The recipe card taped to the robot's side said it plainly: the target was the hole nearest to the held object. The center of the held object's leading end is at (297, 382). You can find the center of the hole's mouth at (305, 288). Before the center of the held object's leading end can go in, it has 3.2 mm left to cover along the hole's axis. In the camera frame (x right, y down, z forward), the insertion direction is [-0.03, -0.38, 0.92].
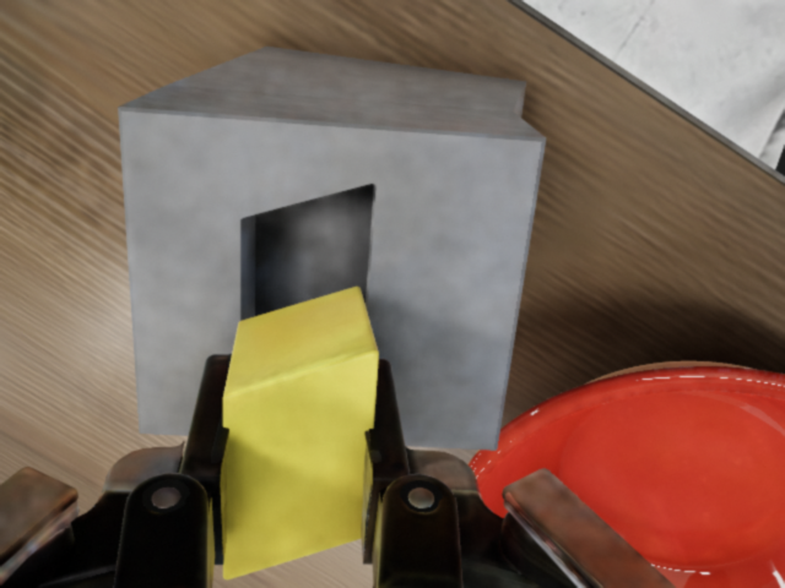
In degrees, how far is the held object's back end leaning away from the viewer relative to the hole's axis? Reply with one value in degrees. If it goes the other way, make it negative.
-5
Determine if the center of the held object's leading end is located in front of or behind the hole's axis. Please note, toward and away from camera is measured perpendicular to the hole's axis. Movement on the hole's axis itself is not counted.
Behind
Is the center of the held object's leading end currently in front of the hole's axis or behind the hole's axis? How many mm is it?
22.3 mm behind
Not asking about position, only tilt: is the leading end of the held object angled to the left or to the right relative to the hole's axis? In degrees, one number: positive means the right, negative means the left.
-4
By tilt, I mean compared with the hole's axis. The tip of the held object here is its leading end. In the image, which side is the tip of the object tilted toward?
Left
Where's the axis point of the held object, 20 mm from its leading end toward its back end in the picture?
(296, 425)
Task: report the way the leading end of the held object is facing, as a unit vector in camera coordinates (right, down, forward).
[-0.11, -0.32, 0.94]
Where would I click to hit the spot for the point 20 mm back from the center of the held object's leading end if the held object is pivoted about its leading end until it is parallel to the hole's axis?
(288, 431)
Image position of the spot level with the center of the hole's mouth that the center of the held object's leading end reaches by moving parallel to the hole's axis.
(298, 376)
